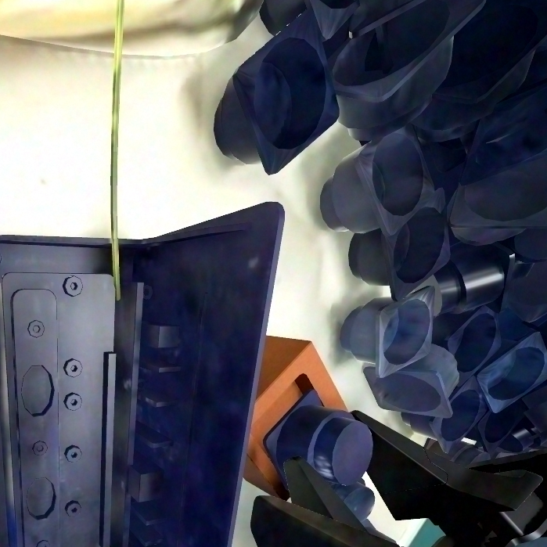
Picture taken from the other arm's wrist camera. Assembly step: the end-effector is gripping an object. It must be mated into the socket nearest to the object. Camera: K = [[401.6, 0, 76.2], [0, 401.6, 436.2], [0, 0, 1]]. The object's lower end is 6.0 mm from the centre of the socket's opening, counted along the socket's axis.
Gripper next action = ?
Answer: Swing the object's tail end 8° down in the image and 3° toward the camera, pivoting on its leading end. Twist it 8° counterclockwise, as seen from its tail end. Shift the object 7 mm up in the image and 3 mm toward the camera. Then slide it straight in.
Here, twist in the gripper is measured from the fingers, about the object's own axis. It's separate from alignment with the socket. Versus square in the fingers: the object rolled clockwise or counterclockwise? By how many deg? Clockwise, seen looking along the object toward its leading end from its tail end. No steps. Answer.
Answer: counterclockwise, 11°
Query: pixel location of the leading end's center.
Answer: [299, 441]
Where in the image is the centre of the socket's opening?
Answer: [292, 425]
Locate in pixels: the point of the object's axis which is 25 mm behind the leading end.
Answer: [344, 452]
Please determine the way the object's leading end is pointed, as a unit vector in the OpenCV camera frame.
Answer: [-0.42, -0.21, 0.88]
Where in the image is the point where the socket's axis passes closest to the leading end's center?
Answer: [301, 428]
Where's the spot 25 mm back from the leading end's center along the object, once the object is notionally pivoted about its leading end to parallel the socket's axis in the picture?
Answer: [340, 457]
